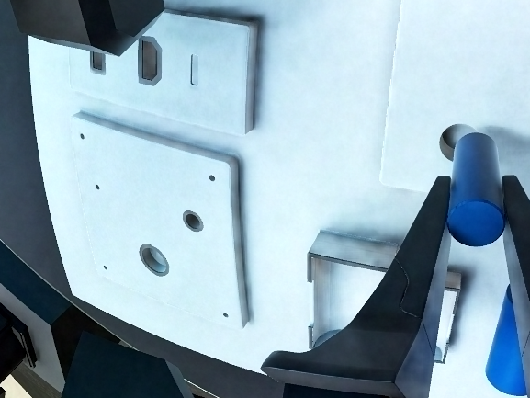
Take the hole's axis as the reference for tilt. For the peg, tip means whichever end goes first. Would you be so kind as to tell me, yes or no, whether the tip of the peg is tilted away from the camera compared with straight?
No
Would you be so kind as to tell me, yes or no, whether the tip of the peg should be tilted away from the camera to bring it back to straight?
Yes
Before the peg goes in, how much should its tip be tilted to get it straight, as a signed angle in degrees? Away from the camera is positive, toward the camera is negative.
+2°
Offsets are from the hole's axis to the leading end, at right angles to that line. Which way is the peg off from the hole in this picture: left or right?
right
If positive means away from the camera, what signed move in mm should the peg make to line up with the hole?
+2.1 mm
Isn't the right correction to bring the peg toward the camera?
No
